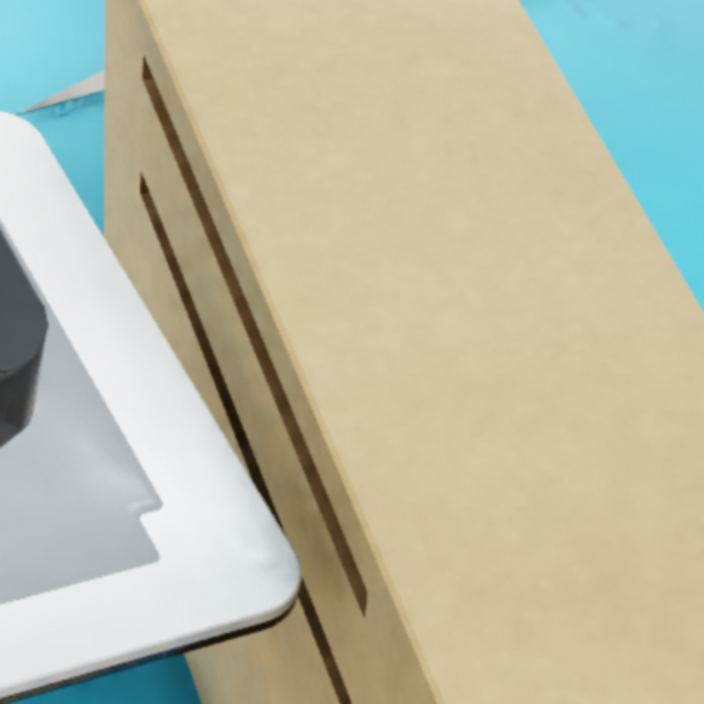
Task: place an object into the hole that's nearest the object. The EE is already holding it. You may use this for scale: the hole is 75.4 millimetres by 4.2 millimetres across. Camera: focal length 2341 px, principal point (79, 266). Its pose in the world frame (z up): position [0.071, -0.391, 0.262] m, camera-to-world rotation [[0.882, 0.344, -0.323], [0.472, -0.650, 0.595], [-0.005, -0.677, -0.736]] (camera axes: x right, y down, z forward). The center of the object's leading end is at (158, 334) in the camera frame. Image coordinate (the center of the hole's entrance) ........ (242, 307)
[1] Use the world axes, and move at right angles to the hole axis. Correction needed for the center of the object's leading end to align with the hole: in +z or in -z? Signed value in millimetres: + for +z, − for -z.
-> 5
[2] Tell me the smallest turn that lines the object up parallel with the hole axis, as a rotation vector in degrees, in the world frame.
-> [6, -6, -9]
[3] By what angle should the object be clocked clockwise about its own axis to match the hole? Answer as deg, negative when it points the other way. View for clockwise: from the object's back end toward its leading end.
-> 0.7
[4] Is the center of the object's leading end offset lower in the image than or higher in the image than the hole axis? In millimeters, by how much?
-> 1 mm lower
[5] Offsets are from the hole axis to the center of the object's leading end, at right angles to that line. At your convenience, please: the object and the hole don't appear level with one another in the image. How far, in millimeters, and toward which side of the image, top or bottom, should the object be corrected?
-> Toward the top, 1 mm
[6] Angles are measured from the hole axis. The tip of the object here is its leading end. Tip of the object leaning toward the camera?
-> No
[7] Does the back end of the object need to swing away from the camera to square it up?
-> Yes
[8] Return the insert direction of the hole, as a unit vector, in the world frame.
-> [0.73, 0.68, 0.00]
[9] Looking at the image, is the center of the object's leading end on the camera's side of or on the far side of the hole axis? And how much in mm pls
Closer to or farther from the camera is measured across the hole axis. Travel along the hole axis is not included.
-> 5 mm to the far side
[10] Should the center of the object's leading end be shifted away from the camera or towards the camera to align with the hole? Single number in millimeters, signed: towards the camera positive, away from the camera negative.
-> 5
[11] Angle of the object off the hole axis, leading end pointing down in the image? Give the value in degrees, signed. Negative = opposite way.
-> -1.3
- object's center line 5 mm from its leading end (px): (115, 344)
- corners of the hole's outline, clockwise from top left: (142, 51), (368, 592), (364, 619), (142, 79)
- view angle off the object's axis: 66.9°
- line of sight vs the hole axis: 76.6°
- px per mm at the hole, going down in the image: 9.8
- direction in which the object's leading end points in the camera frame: [0.91, -0.20, 0.37]
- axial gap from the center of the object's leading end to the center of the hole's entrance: 8 mm
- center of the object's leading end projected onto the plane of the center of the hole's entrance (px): (233, 319)
